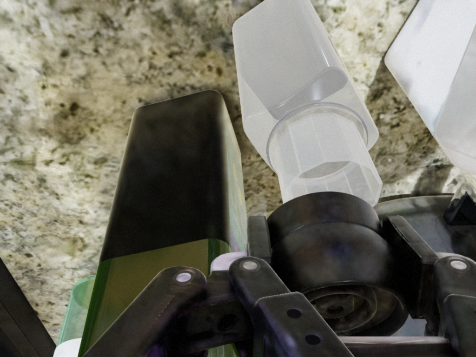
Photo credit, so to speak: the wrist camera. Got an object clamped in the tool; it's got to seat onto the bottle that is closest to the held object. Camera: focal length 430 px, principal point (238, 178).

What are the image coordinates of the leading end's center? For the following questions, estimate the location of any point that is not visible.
(319, 232)
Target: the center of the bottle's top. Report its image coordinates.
(332, 196)
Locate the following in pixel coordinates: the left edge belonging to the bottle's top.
(284, 209)
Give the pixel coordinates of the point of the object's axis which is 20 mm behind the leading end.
(328, 273)
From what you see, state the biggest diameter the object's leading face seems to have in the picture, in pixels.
118
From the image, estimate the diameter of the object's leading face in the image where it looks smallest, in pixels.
74
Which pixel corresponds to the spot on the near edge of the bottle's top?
(323, 160)
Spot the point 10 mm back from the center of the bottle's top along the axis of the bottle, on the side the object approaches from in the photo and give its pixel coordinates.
(338, 213)
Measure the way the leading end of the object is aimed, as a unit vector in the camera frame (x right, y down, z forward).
[-0.02, -0.68, 0.73]
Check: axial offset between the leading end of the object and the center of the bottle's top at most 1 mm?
No
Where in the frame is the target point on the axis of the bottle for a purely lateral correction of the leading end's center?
(339, 219)
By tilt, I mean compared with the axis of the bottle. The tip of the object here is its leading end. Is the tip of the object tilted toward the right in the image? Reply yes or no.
yes
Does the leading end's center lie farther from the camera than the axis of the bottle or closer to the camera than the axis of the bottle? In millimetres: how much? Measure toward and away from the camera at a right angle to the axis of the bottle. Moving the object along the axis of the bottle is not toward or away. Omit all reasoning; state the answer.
4.8 mm farther
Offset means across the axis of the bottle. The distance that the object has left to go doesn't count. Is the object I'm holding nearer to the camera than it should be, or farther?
It's farther than it should be.
